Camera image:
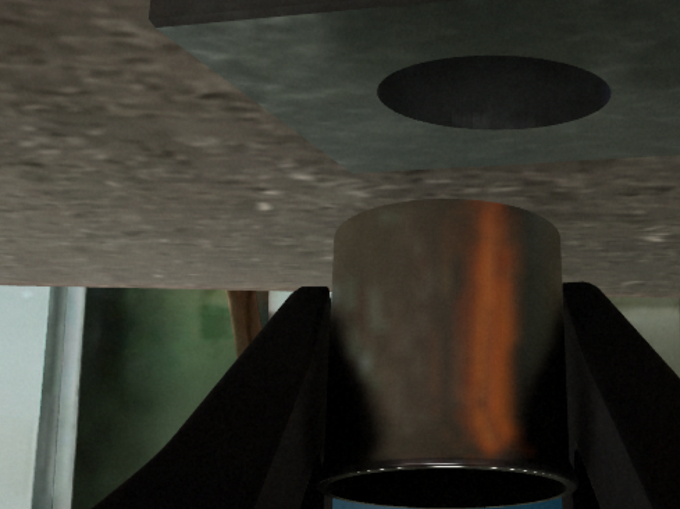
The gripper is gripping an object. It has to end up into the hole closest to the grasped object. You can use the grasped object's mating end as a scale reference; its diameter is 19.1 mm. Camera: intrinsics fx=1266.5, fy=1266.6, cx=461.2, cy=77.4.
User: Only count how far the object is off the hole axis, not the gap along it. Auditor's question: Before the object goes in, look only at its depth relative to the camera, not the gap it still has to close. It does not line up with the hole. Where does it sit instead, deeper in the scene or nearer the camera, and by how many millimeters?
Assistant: Nearer the camera, 3 mm
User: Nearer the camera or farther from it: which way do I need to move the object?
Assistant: Farther from it.
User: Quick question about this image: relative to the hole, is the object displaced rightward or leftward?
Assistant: It's displaced leftward.
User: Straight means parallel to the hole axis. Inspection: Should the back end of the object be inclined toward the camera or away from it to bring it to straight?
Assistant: The back end should be inclined 8° away from the camera.
